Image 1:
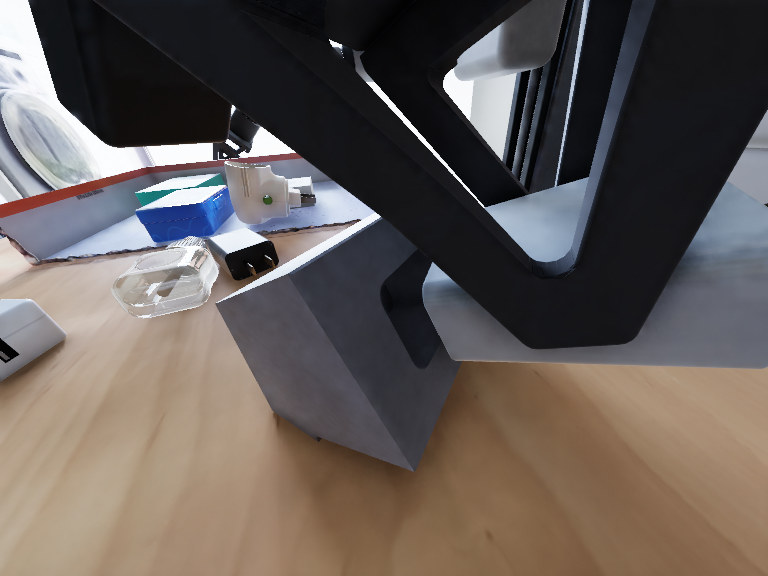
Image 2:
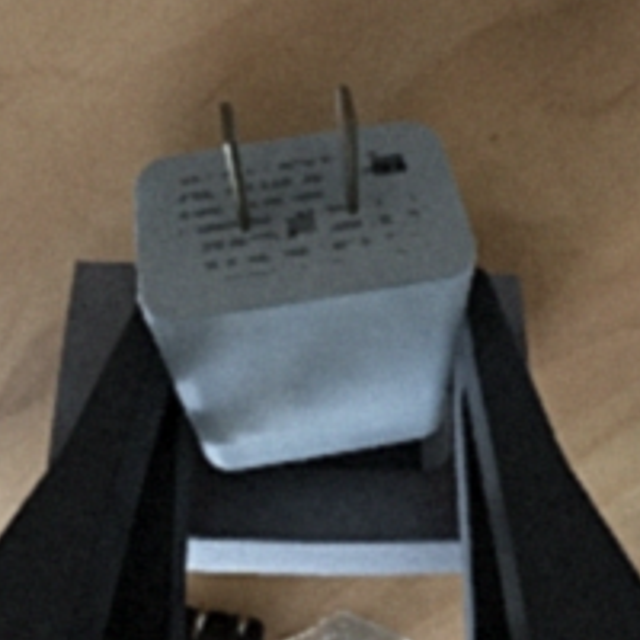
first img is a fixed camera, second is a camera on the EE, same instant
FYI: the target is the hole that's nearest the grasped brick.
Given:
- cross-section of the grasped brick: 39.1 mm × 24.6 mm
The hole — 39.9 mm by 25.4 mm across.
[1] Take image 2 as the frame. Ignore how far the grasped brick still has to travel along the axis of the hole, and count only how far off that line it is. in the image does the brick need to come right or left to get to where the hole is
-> right
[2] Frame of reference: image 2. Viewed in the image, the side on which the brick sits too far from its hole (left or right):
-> Left
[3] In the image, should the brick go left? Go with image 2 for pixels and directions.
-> No
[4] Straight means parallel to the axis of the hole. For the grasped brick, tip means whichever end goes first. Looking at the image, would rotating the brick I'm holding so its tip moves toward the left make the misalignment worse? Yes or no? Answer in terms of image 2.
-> No
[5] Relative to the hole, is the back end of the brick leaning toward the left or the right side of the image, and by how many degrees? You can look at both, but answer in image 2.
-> Toward the left side, 5.5 degrees
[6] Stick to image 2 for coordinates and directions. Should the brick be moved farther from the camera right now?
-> Yes
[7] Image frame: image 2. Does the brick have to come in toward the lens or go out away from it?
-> out
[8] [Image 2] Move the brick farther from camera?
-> Yes
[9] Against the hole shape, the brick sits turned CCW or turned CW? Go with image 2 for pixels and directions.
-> CCW
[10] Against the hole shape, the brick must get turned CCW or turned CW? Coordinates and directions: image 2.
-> CW
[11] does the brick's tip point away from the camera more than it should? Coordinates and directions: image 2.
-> no
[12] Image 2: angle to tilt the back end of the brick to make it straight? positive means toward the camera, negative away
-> +4.7°
